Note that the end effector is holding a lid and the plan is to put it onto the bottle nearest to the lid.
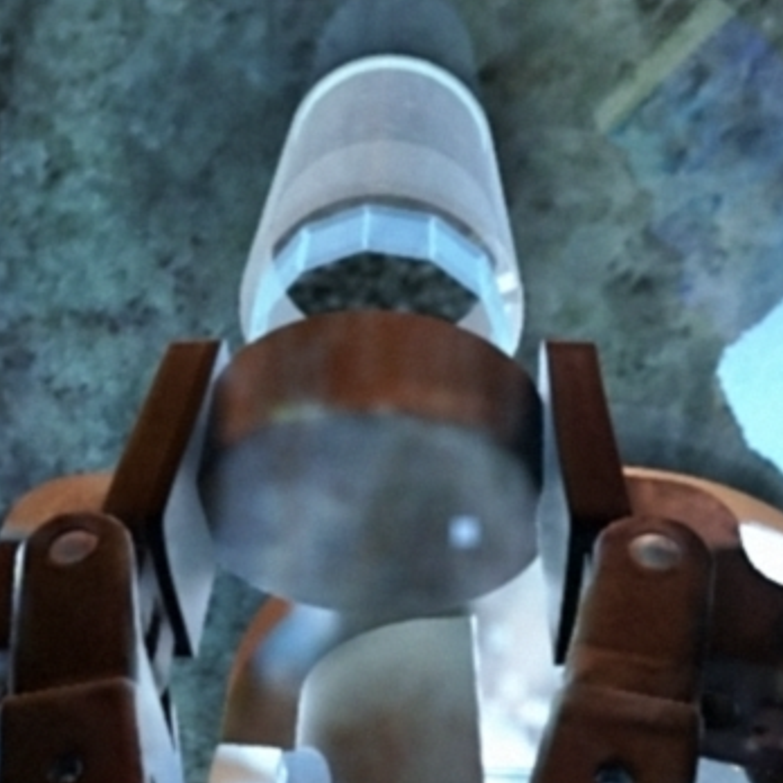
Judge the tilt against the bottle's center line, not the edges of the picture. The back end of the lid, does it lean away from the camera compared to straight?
Yes
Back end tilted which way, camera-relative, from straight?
Away from the camera.
